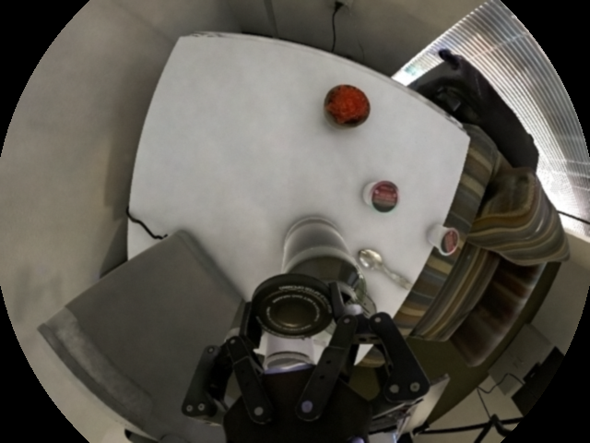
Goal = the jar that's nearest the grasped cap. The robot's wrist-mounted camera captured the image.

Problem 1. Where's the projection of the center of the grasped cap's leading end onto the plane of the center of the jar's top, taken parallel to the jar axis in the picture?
(293, 302)

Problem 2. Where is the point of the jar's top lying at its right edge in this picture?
(360, 311)

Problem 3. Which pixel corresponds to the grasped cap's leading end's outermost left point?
(252, 307)

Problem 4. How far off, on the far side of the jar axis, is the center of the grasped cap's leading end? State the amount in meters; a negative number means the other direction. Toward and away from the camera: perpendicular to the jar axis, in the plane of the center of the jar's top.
-0.0184

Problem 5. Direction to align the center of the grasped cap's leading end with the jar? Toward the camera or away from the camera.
away

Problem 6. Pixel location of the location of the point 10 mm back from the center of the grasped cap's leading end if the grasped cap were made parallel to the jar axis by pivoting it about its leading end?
(293, 314)

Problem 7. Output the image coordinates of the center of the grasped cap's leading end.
(293, 306)

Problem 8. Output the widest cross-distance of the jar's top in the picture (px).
69 px

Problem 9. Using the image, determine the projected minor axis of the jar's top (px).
50 px

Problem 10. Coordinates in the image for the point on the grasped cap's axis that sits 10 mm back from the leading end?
(293, 314)

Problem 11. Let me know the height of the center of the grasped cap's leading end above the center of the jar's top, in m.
0.0051 m

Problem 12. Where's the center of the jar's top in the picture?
(326, 316)

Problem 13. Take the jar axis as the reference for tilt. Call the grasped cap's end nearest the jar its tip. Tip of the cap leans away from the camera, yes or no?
No
